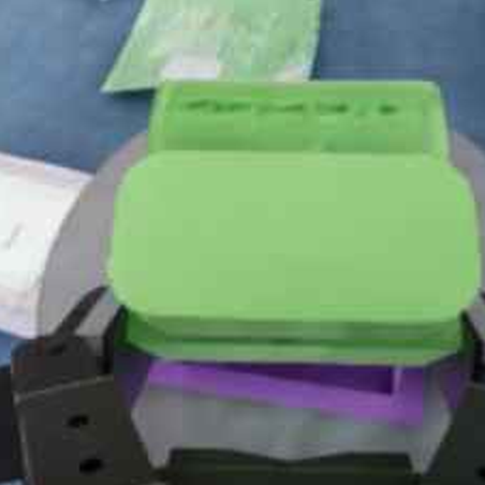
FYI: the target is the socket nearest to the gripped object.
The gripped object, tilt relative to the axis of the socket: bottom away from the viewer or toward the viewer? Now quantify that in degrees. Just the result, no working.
away, 15°
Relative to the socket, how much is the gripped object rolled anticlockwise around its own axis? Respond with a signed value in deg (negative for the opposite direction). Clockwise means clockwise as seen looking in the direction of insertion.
8
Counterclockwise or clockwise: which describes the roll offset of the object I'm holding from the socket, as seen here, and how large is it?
Counterclockwise, 8°.
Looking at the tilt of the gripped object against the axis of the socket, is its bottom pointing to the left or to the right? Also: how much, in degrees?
left, 1°
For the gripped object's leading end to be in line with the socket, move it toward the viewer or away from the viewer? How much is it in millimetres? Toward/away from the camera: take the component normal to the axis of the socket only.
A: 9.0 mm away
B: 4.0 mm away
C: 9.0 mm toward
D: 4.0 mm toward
B
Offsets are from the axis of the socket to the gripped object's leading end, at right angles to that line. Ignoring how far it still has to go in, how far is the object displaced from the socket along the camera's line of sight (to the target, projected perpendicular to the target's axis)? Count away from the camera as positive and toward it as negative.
-4.0 mm
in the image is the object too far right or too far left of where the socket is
too far right
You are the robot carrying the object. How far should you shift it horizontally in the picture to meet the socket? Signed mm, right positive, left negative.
-2.3 mm
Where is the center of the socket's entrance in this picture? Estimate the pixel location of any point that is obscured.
(290, 263)
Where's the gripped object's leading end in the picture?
(295, 235)
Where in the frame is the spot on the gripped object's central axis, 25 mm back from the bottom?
(295, 205)
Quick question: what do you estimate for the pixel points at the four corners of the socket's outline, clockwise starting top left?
(207, 161), (413, 182), (399, 396), (146, 358)
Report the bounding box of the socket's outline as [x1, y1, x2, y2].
[146, 161, 413, 396]
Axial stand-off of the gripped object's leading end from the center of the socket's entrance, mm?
21.7 mm
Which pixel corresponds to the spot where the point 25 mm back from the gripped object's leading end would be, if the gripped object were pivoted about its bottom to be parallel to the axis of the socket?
(289, 179)
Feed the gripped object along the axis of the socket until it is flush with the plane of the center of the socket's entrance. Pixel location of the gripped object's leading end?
(299, 274)
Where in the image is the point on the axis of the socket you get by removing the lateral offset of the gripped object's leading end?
(285, 224)
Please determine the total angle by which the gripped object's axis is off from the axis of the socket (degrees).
15°
